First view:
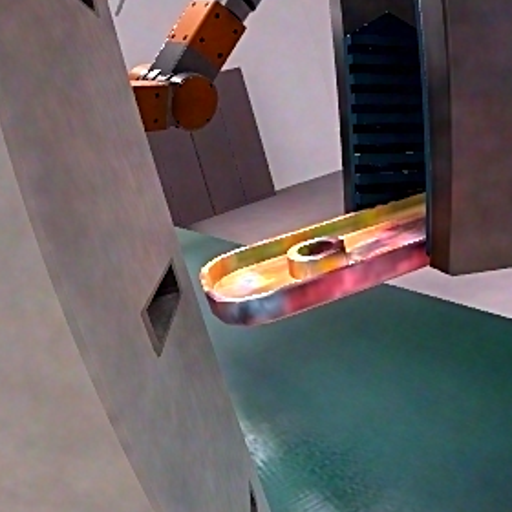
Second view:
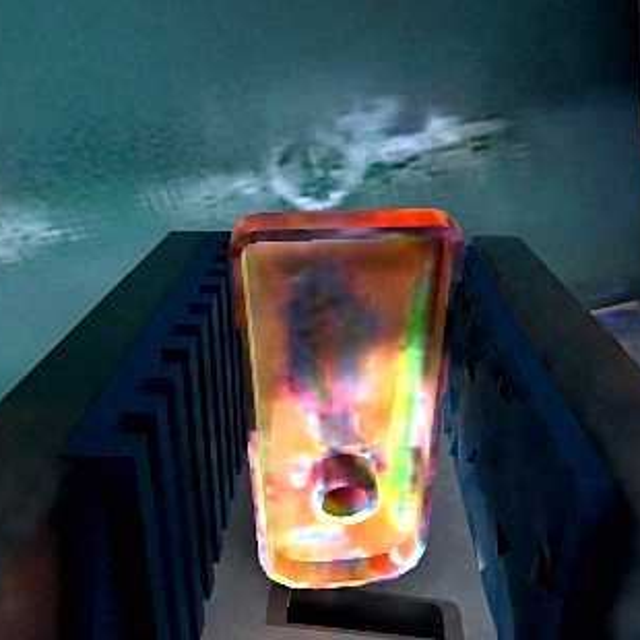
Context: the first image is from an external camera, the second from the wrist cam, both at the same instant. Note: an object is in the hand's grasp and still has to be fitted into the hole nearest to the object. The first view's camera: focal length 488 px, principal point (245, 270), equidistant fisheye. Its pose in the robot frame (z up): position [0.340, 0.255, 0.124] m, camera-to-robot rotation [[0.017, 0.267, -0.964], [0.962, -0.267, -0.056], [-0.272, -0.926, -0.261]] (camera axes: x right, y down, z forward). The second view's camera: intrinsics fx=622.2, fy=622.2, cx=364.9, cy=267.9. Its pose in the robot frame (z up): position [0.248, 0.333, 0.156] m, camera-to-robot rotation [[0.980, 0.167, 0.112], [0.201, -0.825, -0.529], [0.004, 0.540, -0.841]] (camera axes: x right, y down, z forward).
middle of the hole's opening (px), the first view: (166, 299)
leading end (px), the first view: (206, 297)
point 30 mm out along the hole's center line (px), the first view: (352, 248)
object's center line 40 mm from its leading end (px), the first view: (416, 227)
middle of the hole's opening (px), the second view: (366, 612)
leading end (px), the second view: (342, 571)
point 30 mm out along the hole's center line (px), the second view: (413, 490)
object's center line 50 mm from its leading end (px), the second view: (346, 311)
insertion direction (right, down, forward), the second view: [-0.20, 0.82, 0.53]
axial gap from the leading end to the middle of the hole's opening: 5.5 mm
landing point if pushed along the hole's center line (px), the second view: (335, 590)
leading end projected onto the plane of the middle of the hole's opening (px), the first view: (175, 306)

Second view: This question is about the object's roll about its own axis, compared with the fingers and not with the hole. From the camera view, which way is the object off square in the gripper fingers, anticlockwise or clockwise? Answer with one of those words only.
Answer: anticlockwise

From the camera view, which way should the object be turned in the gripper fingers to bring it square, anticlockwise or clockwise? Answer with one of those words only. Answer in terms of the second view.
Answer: clockwise

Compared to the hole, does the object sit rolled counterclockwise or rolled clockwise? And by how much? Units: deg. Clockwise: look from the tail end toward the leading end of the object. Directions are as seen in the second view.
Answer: counterclockwise, 6°

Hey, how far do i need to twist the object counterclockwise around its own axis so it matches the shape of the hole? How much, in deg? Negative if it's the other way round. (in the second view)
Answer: -6

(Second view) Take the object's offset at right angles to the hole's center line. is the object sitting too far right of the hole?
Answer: no

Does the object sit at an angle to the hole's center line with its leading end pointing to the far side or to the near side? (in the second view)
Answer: far side

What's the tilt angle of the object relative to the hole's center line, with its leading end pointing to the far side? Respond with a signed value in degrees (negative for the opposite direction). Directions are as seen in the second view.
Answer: +3

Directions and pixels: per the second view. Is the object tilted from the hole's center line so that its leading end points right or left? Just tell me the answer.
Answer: right

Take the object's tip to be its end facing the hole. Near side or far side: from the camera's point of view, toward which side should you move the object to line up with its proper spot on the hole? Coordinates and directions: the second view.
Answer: Near side
